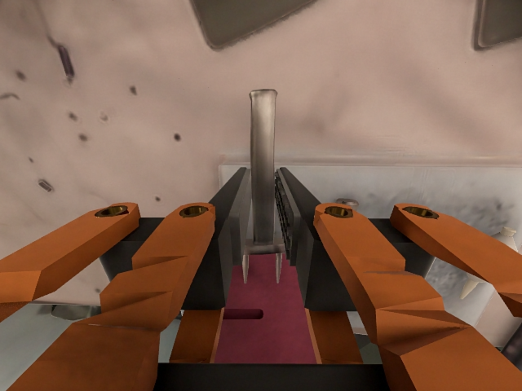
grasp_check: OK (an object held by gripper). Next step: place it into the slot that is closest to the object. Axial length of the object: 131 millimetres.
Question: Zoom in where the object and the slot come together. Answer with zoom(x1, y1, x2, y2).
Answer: zoom(150, 140, 360, 350)
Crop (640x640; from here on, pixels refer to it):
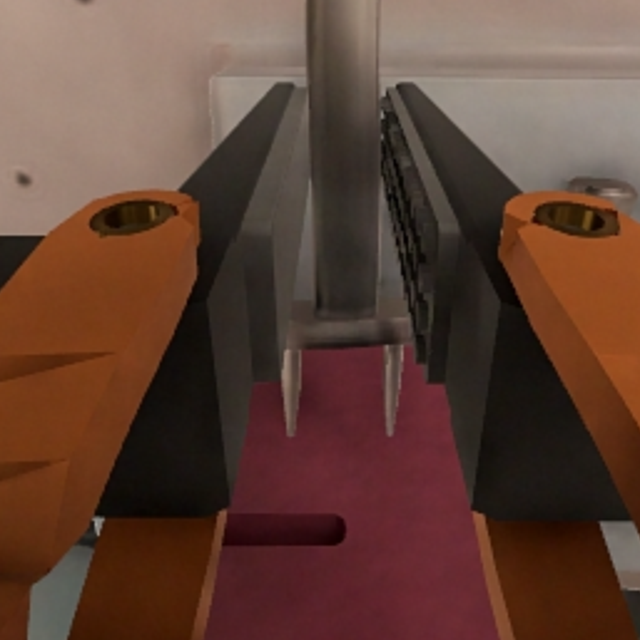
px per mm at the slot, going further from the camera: 4.5
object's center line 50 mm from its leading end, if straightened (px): x=341, y=253
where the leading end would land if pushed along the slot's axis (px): x=340, y=464
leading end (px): x=340, y=434
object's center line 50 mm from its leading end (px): x=339, y=242
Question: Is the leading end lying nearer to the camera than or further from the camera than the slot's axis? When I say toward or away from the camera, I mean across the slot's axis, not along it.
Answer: further
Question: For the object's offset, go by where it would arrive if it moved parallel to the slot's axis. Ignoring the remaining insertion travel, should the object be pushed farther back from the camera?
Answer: No.
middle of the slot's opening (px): x=277, y=530
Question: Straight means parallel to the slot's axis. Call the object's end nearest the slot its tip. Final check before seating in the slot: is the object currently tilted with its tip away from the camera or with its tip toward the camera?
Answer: It is tilted with its tip 6.8° toward the camera.
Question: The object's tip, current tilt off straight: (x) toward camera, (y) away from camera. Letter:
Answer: x
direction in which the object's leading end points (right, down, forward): [0.00, 0.98, 0.19]
